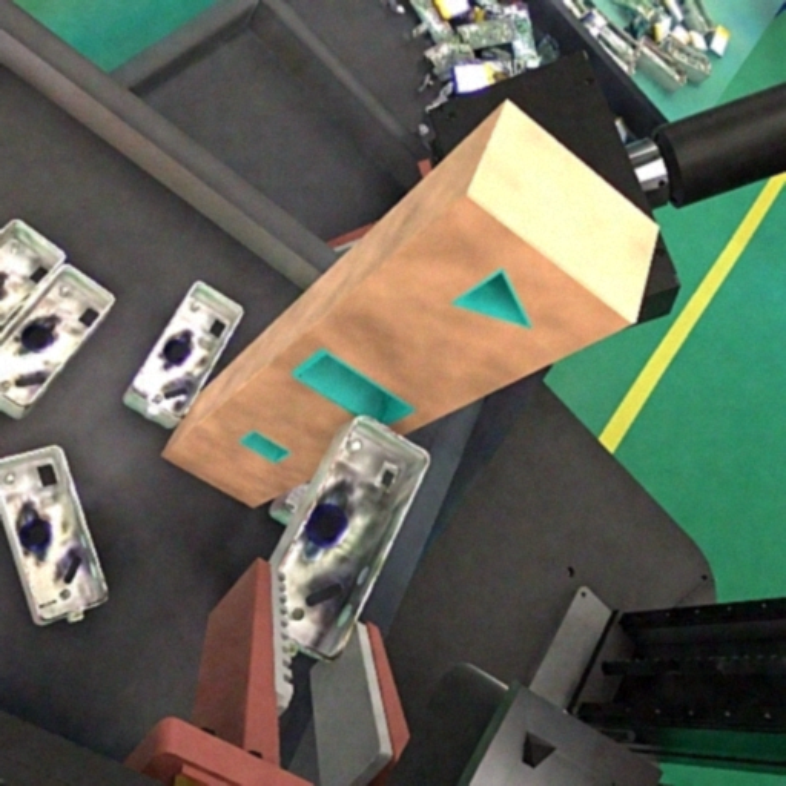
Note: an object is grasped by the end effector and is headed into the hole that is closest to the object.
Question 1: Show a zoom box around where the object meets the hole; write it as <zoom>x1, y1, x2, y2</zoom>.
<zoom>110, 290, 600, 780</zoom>
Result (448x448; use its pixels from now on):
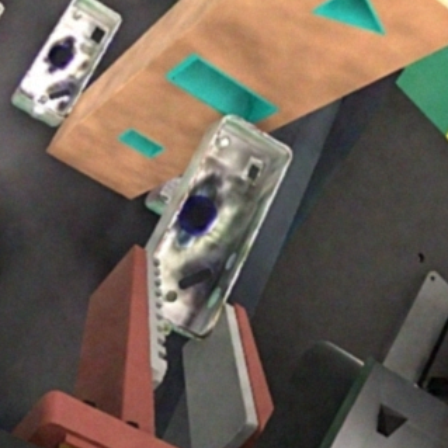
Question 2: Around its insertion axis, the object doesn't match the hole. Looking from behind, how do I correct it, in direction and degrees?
Clockwise by 5.6°
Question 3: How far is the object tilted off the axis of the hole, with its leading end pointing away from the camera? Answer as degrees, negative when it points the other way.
-8.3
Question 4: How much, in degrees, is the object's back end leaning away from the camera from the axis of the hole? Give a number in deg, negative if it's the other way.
8.3
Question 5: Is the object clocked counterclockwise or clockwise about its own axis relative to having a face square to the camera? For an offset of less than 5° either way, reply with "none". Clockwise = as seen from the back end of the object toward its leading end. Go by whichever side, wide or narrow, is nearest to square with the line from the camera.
clockwise
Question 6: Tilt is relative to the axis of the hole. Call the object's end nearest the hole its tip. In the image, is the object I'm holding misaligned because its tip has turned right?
Yes
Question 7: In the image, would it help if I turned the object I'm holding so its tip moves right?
No
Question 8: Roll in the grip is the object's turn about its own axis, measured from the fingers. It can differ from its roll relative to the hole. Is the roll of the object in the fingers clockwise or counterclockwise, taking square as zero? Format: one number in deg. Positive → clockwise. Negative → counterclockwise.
-9.4
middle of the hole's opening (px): (220, 92)
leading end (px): (254, 131)
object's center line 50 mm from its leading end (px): (174, 295)
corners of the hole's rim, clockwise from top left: (170, 78), (197, 58), (272, 107), (242, 123)
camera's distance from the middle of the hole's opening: 21.3 cm
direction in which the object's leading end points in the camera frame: [0.42, -0.83, 0.36]
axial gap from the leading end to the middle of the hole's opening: 7.5 mm
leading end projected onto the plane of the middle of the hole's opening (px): (263, 110)
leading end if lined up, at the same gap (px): (211, 114)
